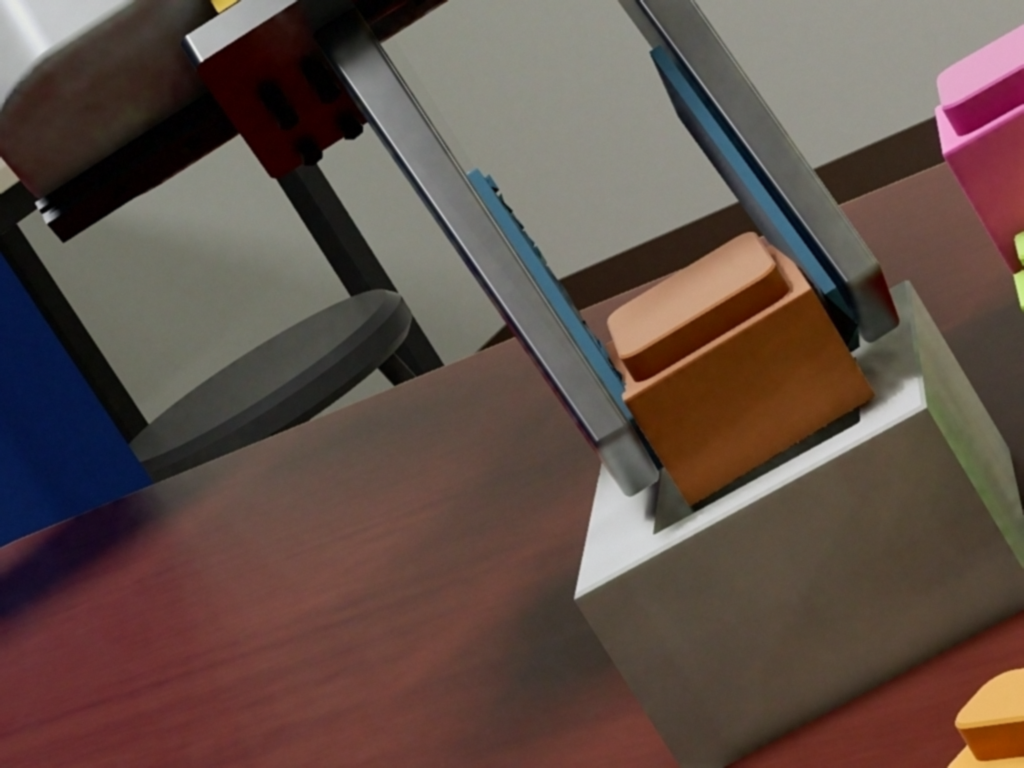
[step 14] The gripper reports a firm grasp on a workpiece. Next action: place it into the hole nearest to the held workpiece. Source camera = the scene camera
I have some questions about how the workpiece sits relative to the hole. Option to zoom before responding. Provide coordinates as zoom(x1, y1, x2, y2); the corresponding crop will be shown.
zoom(560, 290, 990, 720)
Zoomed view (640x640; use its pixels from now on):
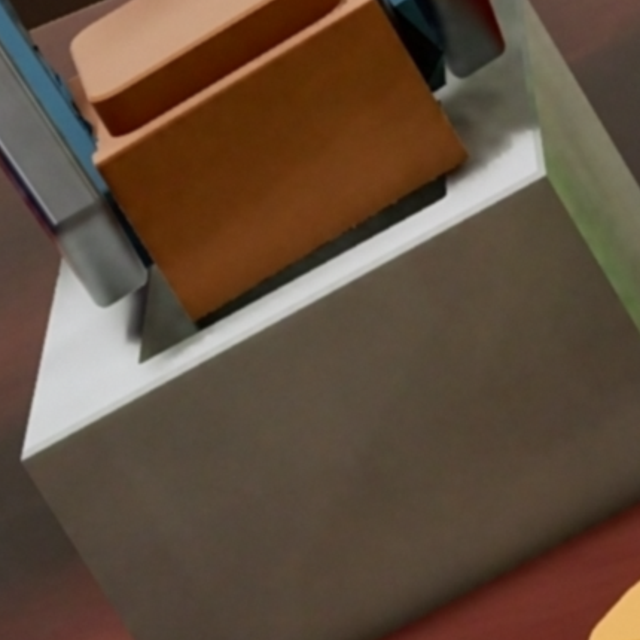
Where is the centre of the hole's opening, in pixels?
[293, 228]
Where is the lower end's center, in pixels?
[308, 196]
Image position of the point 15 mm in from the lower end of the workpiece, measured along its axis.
[234, 75]
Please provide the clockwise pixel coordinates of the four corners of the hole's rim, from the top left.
[153, 257], [440, 98], [446, 196], [137, 365]
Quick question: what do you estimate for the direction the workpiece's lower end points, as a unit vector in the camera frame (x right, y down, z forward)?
[0.52, 0.82, 0.26]
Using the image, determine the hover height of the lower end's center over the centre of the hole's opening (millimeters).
2.1
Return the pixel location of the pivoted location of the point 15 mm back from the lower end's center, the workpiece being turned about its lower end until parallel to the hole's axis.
[233, 73]
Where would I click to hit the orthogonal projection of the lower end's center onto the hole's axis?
[283, 211]
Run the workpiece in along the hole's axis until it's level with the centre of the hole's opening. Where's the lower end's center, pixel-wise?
[318, 213]
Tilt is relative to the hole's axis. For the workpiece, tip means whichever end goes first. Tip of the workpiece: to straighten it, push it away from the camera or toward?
Toward
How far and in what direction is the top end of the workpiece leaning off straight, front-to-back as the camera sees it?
4° toward the camera
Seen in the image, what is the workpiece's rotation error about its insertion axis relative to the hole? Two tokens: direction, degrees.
anticlockwise 8
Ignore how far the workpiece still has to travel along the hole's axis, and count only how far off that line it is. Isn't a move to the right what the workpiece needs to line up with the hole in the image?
No
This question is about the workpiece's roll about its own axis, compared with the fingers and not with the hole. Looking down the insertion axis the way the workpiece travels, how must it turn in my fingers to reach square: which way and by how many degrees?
Counterclockwise, 5 degrees
